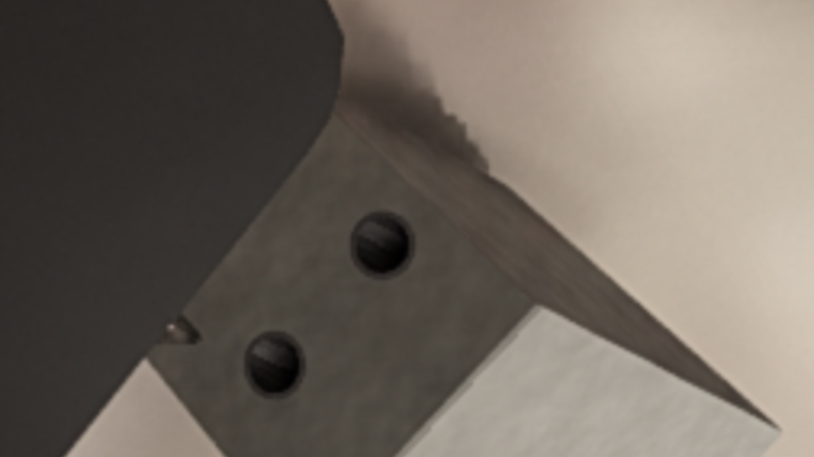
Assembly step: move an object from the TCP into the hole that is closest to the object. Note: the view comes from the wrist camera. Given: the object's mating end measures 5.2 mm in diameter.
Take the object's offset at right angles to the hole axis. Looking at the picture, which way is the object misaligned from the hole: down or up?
Down
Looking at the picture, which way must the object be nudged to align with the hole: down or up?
Up
